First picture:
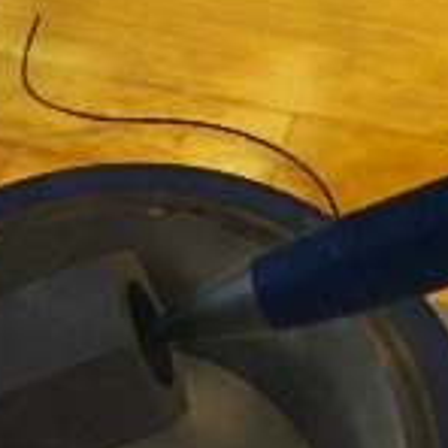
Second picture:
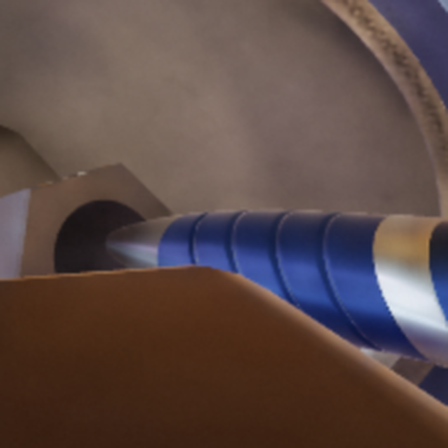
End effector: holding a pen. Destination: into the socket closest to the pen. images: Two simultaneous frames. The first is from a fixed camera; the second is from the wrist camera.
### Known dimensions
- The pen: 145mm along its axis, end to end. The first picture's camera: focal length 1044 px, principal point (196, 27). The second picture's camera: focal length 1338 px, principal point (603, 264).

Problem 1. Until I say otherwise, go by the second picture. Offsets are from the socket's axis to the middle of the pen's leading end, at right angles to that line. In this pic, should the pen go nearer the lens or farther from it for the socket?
Nearer
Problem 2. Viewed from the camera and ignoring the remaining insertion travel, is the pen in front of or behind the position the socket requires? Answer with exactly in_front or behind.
behind
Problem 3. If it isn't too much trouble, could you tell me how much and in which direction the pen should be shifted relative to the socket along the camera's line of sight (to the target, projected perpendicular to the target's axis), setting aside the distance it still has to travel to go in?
1.0 mm toward the camera
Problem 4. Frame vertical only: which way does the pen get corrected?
Toward the bottom
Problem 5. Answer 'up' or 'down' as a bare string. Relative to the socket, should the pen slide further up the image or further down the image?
down
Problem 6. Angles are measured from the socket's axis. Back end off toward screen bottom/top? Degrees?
Toward screen bottom, 13°
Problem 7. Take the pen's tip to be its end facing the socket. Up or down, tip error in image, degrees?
Up 13°
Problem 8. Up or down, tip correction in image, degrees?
Down 13°
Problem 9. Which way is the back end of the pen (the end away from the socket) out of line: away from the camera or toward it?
Toward it
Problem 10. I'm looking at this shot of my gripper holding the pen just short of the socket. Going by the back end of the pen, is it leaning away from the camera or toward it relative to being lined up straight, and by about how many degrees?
Toward the camera, 5°
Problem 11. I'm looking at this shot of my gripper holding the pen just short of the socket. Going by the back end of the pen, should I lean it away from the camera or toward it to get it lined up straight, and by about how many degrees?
Away from the camera, 5°
